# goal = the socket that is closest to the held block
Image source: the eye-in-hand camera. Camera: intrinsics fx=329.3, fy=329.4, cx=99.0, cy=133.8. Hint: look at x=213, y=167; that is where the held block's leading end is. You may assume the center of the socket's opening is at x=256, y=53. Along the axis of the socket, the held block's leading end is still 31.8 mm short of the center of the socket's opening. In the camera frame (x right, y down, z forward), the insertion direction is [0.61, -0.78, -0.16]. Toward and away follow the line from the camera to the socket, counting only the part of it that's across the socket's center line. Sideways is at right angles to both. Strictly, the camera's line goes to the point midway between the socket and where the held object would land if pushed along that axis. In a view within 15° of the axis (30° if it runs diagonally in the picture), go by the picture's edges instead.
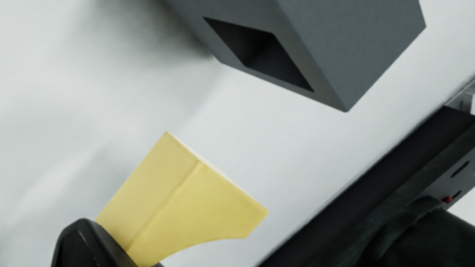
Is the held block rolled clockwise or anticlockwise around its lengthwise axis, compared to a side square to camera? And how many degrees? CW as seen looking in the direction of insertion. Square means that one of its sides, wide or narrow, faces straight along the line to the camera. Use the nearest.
Clockwise, 35°

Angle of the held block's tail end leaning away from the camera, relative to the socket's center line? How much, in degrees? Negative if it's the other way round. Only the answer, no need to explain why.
1

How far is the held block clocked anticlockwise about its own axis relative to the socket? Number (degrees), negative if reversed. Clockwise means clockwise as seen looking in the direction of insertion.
17

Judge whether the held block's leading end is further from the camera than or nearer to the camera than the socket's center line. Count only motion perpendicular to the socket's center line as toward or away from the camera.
Nearer

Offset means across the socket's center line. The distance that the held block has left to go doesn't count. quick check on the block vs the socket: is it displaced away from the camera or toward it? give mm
toward the camera, 3.3 mm

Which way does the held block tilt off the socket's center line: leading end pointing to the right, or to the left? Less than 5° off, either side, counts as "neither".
neither

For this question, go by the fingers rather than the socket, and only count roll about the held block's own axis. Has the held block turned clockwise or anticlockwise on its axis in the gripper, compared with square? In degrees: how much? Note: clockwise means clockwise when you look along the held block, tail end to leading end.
Anticlockwise, 12°

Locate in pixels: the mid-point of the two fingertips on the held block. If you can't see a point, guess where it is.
x=121, y=224

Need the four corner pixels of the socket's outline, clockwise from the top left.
x=201, y=16, x=273, y=33, x=315, y=93, x=244, y=66

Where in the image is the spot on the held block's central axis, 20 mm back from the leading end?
x=167, y=221

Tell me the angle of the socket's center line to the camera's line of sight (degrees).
74°

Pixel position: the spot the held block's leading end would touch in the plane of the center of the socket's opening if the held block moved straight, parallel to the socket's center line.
x=294, y=73

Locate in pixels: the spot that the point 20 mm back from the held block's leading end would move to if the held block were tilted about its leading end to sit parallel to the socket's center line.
x=167, y=220
